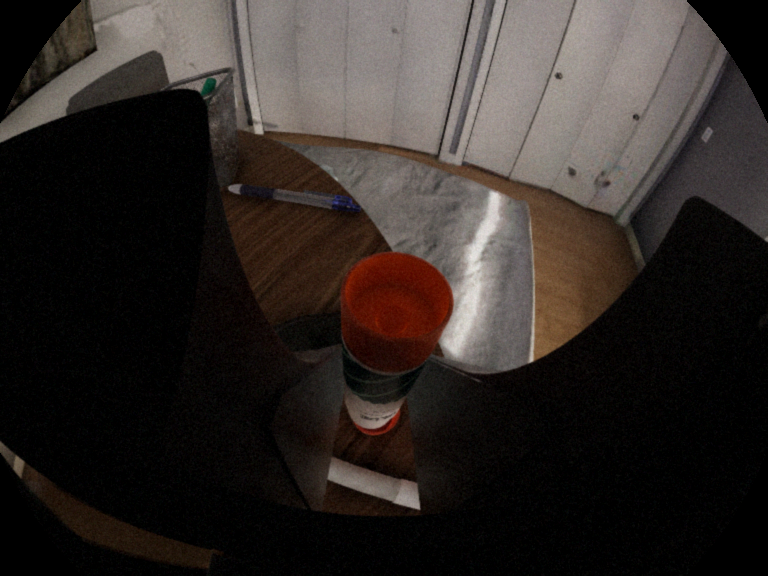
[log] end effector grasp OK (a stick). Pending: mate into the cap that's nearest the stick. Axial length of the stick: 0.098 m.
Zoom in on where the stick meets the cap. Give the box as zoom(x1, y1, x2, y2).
zoom(300, 330, 430, 460)
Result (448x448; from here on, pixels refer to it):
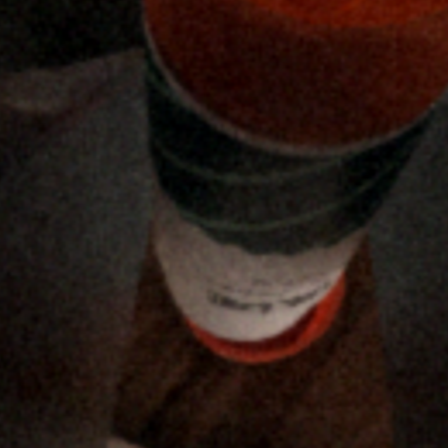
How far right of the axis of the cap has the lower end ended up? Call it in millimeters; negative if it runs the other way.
-2.7
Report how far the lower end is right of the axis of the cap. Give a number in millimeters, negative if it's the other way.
-2.7
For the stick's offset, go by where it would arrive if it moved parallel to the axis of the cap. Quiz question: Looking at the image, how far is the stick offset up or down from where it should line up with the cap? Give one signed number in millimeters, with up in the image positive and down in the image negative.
+1.0 mm
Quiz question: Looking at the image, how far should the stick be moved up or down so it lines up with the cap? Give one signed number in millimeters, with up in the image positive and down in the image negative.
-1.0 mm
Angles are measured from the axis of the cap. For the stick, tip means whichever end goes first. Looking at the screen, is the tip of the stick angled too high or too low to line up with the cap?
Too low
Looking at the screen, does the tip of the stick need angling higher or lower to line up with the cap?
Higher
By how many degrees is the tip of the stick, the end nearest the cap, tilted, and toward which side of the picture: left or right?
2° to the left
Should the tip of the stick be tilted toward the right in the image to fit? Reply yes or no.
yes
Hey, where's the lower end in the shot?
(243, 266)
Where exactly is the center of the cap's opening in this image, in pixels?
(259, 275)
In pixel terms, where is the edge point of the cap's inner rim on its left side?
(180, 273)
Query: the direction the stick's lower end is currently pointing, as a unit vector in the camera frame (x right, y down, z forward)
[-0.11, 0.63, 0.77]
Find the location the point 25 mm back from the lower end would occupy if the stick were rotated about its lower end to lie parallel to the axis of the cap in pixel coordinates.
(250, 242)
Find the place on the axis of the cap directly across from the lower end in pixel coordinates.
(261, 273)
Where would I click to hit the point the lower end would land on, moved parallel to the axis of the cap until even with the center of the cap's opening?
(242, 269)
